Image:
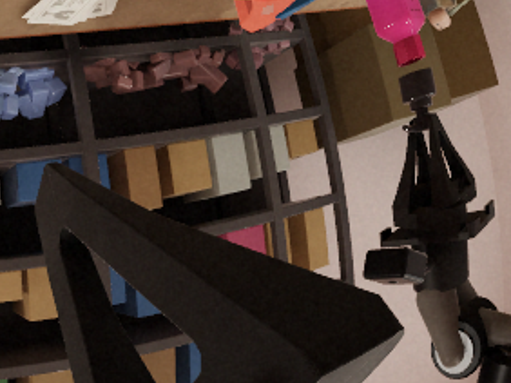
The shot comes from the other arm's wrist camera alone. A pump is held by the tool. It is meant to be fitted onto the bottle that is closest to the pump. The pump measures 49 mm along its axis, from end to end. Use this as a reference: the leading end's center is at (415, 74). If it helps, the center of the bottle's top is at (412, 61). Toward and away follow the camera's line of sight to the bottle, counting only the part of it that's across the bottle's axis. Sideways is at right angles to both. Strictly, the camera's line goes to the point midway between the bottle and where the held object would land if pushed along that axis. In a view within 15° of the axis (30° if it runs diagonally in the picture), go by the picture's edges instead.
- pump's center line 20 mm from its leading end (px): (419, 96)
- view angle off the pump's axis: 82°
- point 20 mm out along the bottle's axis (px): (417, 83)
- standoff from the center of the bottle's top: 11 mm
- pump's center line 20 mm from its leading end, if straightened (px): (420, 96)
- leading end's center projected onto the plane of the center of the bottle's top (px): (411, 61)
